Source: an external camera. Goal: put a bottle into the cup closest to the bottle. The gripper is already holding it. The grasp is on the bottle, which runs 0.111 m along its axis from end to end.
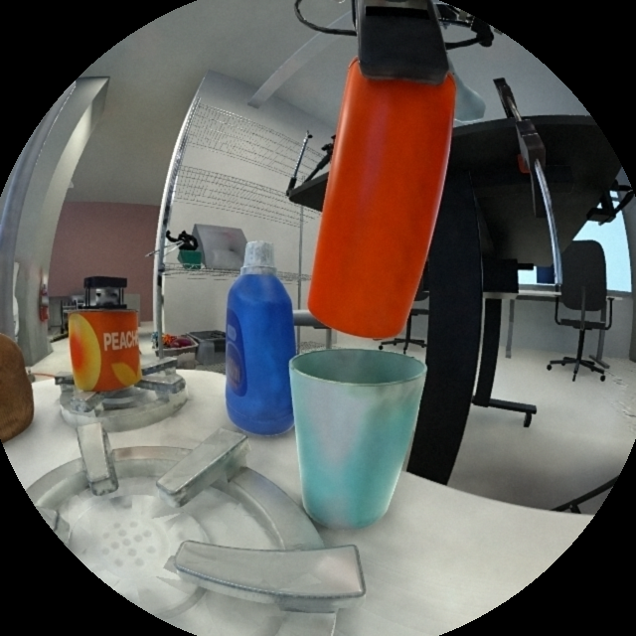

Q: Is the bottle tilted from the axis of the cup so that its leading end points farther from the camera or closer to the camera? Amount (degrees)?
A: 20° farther

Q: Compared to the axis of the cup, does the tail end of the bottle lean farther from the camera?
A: no

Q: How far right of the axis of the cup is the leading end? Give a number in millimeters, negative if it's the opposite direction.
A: -1

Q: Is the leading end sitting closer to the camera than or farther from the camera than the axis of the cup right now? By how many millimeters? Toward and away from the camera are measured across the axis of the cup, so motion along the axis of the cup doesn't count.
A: 2 mm farther

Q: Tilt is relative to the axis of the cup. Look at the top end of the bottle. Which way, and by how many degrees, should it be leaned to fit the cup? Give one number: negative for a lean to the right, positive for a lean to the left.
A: +12°

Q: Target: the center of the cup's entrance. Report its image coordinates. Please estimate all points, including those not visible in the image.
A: (358, 361)

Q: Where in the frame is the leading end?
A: (356, 313)

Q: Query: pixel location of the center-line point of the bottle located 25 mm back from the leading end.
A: (373, 241)

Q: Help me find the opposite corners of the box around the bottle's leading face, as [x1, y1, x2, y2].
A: [306, 294, 403, 340]

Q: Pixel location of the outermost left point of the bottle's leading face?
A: (307, 302)

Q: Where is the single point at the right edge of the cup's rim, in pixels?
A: (422, 363)

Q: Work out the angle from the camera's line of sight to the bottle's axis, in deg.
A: 67

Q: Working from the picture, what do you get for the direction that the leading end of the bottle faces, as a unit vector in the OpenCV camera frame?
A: [-0.17, 0.89, 0.43]

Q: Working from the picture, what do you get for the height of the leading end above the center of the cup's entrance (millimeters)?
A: 16

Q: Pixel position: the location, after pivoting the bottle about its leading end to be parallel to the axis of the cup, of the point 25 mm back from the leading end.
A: (356, 241)

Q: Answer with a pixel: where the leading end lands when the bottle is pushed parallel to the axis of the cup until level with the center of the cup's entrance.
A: (354, 360)
